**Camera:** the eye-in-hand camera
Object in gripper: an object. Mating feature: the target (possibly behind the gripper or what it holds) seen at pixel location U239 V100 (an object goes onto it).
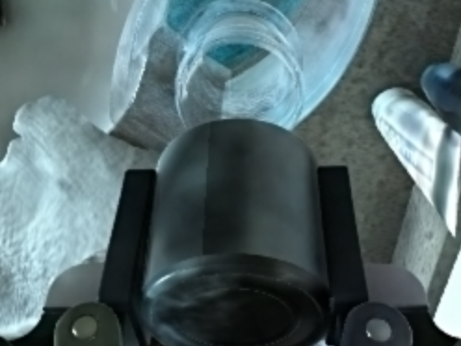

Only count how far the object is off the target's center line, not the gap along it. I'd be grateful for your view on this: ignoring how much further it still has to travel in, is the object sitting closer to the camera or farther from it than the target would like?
farther

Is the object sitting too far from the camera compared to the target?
Yes

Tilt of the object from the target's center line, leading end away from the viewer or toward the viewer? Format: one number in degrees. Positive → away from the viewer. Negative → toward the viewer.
-19

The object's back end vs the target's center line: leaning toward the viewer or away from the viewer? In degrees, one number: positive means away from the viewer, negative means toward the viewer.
19
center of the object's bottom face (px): (238, 179)
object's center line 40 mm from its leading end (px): (236, 314)
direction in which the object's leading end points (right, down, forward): [0.01, -0.70, 0.71]
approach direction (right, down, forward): [0.01, -0.44, 0.90]
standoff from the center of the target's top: 14 mm
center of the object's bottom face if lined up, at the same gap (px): (239, 118)
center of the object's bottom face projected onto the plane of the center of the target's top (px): (238, 157)
